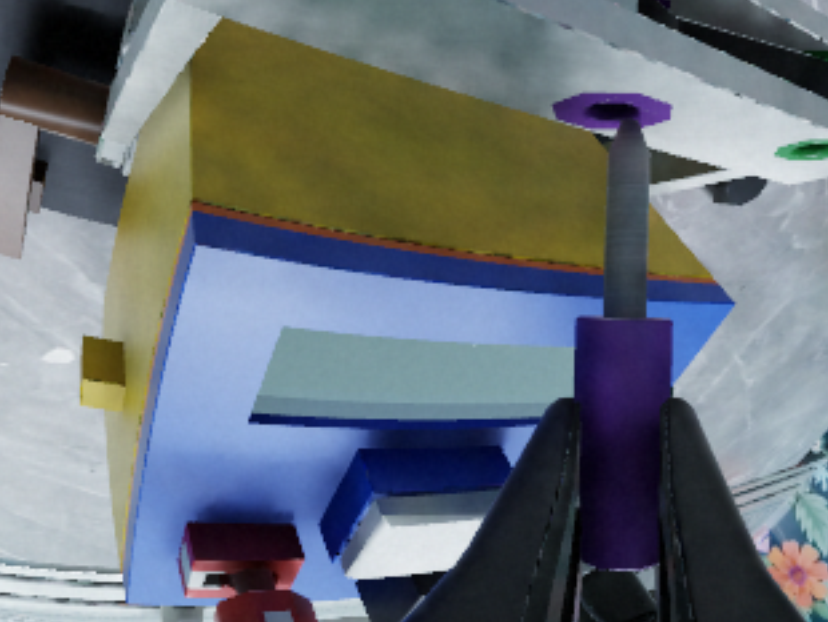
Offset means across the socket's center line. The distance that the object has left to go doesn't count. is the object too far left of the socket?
no
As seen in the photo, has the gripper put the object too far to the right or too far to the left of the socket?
It has put it too far to the right.
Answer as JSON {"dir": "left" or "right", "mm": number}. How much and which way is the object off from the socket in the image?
{"dir": "right", "mm": 2.6}
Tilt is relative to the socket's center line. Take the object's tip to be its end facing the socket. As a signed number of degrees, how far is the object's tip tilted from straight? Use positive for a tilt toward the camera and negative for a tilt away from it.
+4.1°
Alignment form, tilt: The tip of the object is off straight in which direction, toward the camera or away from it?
The tip is off straight by 4.1° toward the camera.
